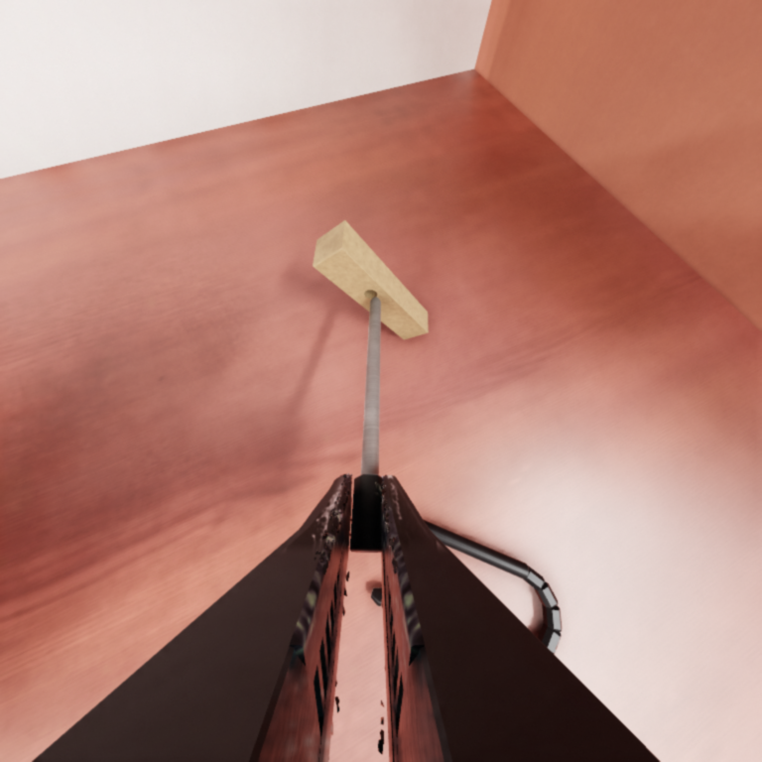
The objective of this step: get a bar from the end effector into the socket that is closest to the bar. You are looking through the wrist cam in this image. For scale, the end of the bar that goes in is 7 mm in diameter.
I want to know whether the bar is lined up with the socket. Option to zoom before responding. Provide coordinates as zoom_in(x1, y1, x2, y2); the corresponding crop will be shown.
zoom_in(320, 270, 420, 370)
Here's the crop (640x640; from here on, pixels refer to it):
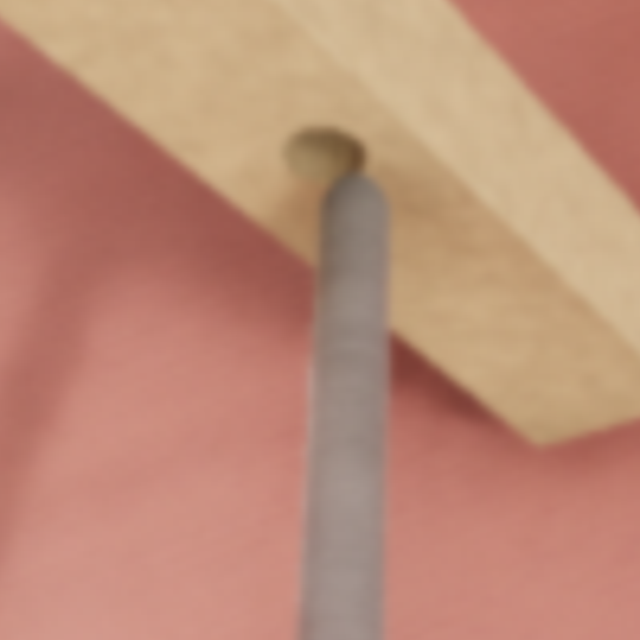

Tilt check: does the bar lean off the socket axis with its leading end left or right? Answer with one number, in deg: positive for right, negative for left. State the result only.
-1

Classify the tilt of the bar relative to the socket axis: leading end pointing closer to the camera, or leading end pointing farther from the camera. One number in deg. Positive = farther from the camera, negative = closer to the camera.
+17
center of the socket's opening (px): (324, 156)
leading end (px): (355, 192)
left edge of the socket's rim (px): (281, 152)
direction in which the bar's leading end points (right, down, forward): [0.01, -0.81, 0.59]
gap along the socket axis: 3.0 mm
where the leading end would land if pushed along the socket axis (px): (356, 168)
